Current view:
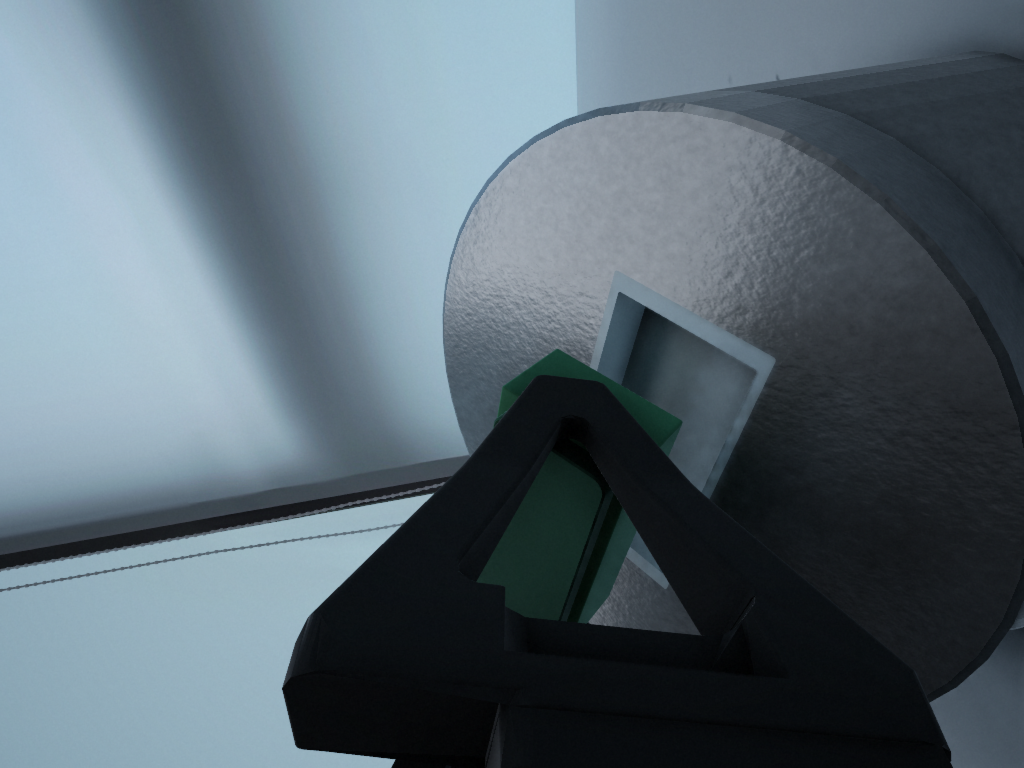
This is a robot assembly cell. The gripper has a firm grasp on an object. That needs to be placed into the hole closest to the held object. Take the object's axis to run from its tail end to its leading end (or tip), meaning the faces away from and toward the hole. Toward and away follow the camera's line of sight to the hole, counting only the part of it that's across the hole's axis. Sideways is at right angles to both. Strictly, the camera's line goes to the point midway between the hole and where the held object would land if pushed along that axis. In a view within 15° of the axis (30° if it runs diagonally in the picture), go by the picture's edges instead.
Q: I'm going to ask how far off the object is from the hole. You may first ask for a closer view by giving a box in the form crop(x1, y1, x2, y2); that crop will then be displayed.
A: crop(340, 160, 840, 660)
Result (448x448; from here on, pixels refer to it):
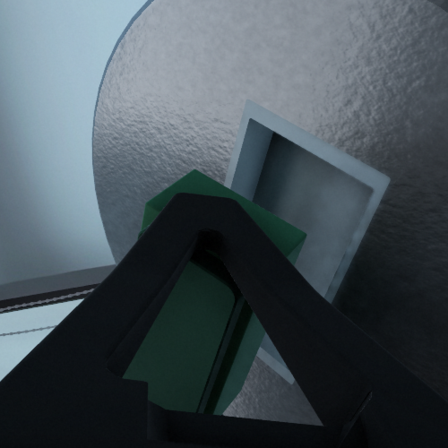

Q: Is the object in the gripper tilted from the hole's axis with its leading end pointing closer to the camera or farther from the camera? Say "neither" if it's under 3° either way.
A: neither

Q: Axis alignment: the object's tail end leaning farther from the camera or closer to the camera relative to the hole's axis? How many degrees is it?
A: Closer, 2°

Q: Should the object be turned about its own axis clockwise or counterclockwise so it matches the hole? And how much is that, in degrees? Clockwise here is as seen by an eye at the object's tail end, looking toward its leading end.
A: Counterclockwise, 1°

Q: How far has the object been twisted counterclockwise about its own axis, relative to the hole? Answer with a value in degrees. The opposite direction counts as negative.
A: -1

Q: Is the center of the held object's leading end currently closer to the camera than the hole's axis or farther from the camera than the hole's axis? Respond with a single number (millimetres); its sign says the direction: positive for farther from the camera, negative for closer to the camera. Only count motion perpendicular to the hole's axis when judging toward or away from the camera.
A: +8.3

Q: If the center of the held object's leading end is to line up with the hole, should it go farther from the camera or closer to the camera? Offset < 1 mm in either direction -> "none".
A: Closer

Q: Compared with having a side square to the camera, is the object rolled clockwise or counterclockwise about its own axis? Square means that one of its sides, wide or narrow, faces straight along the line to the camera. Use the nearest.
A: Counterclockwise

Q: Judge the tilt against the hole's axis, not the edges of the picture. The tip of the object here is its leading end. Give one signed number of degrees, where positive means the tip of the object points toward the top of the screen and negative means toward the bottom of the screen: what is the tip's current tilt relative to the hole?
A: 7
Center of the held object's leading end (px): (219, 289)
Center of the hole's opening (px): (271, 253)
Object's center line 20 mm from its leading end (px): (175, 332)
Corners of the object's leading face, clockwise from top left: (194, 167), (308, 233), (240, 391), (156, 329)
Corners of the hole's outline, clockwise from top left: (249, 117), (374, 188), (289, 371), (200, 298)
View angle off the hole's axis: 45°
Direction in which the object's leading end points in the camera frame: [0.62, -0.43, 0.66]
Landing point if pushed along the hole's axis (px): (254, 265)
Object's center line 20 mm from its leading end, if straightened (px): (167, 325)
